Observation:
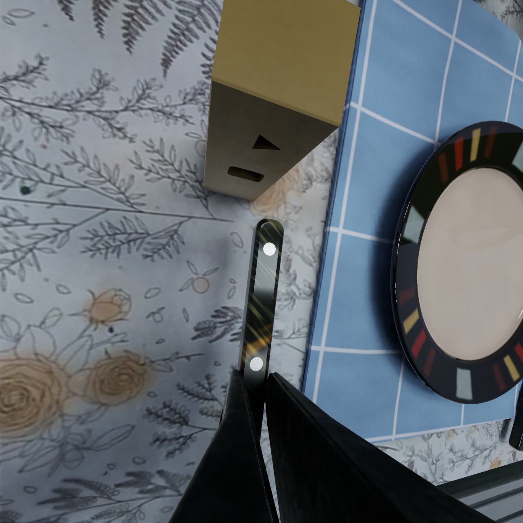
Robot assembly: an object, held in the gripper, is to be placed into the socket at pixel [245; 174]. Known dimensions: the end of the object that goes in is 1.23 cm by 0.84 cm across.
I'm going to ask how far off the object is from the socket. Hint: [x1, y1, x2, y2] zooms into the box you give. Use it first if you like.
[140, 150, 360, 370]
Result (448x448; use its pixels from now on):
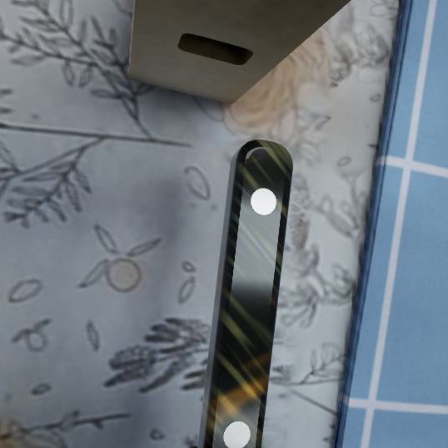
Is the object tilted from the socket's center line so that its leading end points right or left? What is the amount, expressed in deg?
left, 3°
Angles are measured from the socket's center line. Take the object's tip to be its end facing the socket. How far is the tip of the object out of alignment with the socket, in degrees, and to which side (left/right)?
3 degrees, left
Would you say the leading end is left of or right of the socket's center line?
right
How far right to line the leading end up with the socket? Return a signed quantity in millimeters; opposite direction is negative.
-13.3
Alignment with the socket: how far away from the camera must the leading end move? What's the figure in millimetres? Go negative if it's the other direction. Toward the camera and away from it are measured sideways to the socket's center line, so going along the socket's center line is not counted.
-2.0
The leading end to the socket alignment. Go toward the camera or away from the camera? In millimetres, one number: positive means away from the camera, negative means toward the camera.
-2.0
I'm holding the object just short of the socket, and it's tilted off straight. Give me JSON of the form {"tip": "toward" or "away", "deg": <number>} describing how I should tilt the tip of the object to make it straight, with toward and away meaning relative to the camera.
{"tip": "toward", "deg": 5}
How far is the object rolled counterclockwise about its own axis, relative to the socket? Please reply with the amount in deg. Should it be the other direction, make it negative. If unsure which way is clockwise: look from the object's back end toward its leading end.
-1
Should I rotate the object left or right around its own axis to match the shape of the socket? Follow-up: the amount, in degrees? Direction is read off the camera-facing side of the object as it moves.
left, 1°
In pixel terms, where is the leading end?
(263, 143)
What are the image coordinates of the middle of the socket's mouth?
(215, 50)
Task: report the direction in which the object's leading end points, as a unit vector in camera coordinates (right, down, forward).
[0.11, -0.99, 0.09]
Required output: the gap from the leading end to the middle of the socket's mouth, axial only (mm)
16.8 mm
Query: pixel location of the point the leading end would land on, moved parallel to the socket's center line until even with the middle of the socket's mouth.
(277, 65)
